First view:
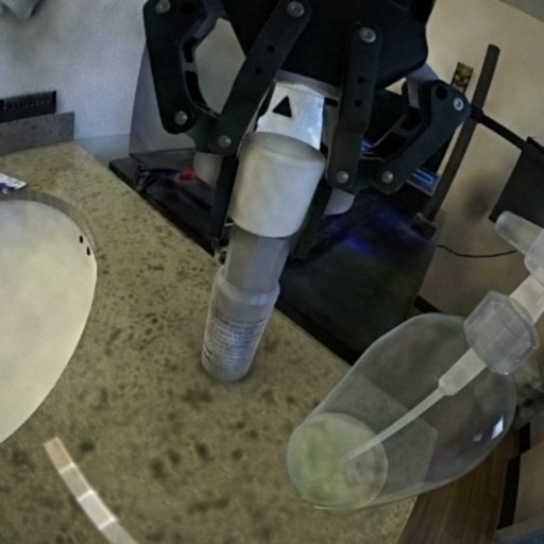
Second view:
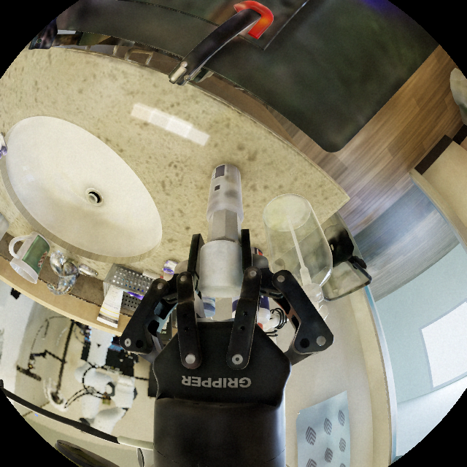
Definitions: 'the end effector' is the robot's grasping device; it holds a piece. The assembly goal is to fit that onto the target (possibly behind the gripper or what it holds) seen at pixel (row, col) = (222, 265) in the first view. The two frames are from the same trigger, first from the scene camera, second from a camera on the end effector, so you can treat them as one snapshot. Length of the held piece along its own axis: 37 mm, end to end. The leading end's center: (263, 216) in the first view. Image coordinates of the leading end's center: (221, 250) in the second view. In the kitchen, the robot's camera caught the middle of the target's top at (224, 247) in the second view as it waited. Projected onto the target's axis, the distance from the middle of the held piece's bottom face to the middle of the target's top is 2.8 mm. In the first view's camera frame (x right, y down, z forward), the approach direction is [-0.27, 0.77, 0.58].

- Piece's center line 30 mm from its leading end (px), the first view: (281, 158)
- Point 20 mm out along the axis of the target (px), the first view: (277, 184)
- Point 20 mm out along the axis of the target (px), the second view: (224, 267)
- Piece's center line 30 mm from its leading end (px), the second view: (221, 284)
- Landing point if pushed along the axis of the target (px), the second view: (221, 247)
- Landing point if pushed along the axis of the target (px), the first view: (261, 221)

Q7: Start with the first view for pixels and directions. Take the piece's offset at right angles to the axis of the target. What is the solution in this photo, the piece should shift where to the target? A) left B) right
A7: B

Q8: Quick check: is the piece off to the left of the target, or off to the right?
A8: It's off to the left.

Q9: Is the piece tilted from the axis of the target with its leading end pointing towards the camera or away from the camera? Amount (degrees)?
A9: Away, 8 degrees

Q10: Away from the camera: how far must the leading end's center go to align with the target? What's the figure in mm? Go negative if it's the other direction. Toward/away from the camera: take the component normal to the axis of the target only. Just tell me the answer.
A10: -0.3
